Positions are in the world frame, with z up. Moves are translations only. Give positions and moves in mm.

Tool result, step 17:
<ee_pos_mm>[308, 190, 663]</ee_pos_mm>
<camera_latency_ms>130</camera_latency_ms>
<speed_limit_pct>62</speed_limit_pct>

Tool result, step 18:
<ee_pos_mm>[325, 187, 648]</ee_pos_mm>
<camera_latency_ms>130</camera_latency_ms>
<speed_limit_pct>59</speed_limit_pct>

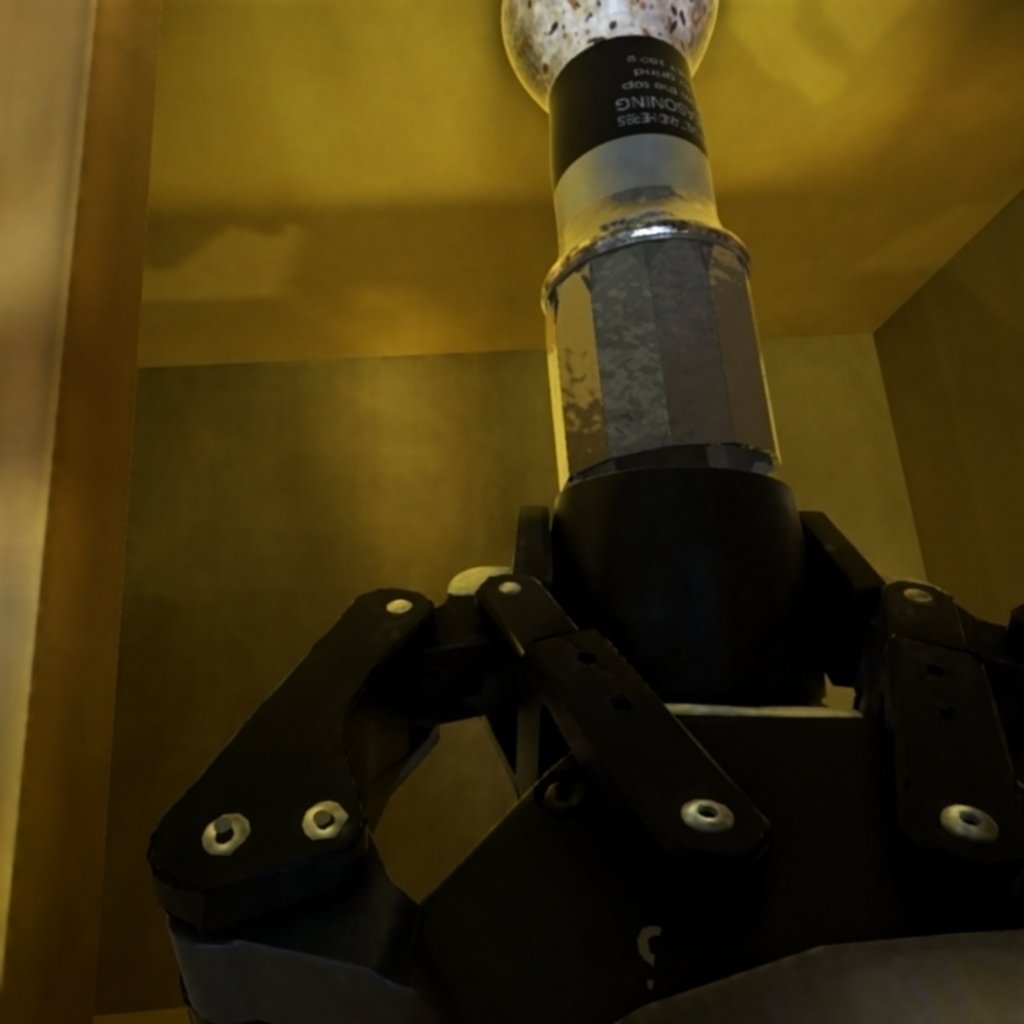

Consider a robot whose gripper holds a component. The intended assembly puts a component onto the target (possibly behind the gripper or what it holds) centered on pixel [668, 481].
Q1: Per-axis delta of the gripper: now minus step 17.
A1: [17, -3, -15]
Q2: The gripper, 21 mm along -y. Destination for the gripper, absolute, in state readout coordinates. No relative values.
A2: [325, 166, 648]
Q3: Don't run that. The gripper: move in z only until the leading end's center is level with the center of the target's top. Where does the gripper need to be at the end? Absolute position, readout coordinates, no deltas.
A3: [325, 187, 642]
